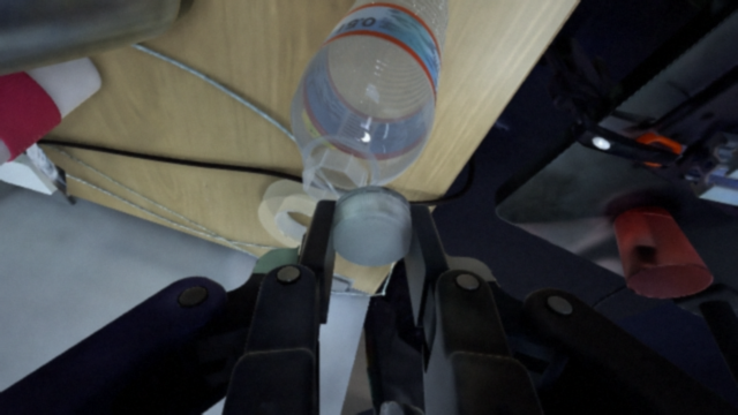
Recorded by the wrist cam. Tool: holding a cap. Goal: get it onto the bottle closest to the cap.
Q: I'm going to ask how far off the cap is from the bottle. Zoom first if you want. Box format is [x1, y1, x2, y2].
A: [300, 100, 530, 330]
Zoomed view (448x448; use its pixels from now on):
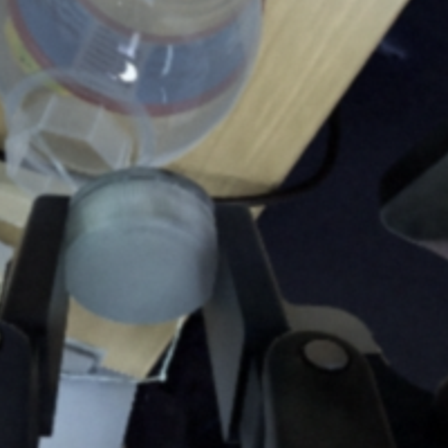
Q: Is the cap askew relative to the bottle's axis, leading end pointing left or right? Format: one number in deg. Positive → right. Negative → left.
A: -10
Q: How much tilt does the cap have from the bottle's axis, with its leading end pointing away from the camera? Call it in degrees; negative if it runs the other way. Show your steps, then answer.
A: Leading end at (140, 227)
10 mm back along its center line: (141, 267)
If it were straight, that would be at (128, 271)
The difference has a component of 5.8 px toward the camera
At about 3.3 px/mm, that's 5.8 / 3.3 = 1.8 mm
Its back end leans asin(1.8 / 10) = 10° that way, so its leading end points away from the camera
Answer: 10
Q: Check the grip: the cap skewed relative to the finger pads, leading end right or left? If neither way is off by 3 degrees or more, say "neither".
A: neither
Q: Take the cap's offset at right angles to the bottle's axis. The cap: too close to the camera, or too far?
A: Too far
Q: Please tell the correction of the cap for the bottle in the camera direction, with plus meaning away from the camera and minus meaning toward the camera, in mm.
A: -2.3 mm
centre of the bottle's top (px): (62, 173)
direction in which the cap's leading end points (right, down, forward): [0.00, -0.67, 0.74]
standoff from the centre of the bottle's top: 4.2 mm
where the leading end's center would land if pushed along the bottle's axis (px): (145, 210)
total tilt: 14 degrees
